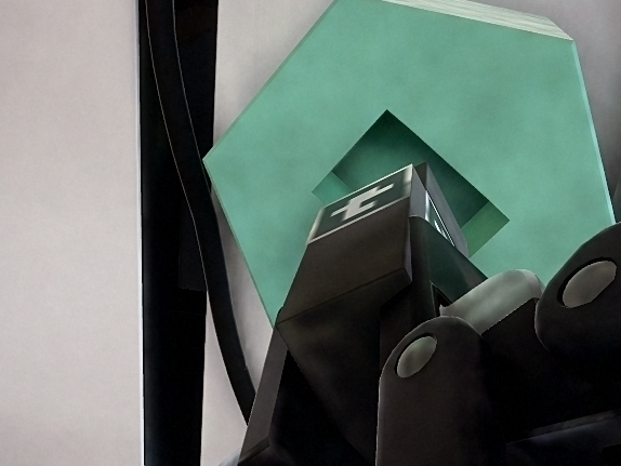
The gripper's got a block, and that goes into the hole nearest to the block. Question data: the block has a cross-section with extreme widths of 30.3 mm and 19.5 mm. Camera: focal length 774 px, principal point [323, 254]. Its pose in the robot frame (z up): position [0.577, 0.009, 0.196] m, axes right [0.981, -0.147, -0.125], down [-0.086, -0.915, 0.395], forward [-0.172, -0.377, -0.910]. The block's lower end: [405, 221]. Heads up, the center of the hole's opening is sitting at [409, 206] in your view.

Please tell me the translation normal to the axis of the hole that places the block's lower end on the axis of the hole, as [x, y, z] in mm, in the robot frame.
[1.2, 2.4, 0.0]

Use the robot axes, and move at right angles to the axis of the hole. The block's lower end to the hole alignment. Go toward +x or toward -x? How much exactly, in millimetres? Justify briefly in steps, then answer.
Move to the right ≈ 0.8 mm, along [0.98, -0.17, 0.00]
Move away from the viewer ≈ -2.6 mm, along [-0.17, -0.98, 0.00]
x: 0.8 × 0.98 + -2.6 × -0.17 = 1.2 mm
=> +x, 1.2 mm

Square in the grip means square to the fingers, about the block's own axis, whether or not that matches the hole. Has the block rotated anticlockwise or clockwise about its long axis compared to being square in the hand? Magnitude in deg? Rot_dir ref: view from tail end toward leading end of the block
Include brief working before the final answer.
Across its leading end, its midline runs from [364, 240] to [447, 202]
Square in the fingers, that would run from [370, 249] to [441, 193]
So it's rolled about 14° clockwise
=> Clockwise, 14 deg

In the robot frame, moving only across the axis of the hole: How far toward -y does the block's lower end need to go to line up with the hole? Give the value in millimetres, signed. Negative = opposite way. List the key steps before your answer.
Move to the right ≈ 0.8 mm, along [0.98, -0.17, 0.00]
Move away from the viewer ≈ -2.6 mm, along [-0.17, -0.98, 0.00]
y: 0.8 × -0.17 + -2.6 × -0.98 = 2.4 mm
=> -2.4

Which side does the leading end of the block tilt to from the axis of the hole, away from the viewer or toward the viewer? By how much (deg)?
Away, 2 deg

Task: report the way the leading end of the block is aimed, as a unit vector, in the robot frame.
[0.00, -0.03, -1.00]

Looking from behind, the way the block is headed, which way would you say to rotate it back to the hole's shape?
Counterclockwise.

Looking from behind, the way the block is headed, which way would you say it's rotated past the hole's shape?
Clockwise.

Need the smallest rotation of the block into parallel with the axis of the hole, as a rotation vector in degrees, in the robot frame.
[2, 0, 0]

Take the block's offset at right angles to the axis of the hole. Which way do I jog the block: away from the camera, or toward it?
toward

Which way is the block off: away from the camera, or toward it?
away
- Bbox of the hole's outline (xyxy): [310, 108, 511, 295]
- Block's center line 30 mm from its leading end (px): [399, 278]
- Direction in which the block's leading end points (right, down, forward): [0.13, -0.37, 0.92]
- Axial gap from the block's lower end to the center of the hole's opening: 2.9 mm
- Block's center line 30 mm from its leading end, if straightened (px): [400, 282]
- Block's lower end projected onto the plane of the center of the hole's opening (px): [405, 217]
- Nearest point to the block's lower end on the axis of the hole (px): [409, 210]
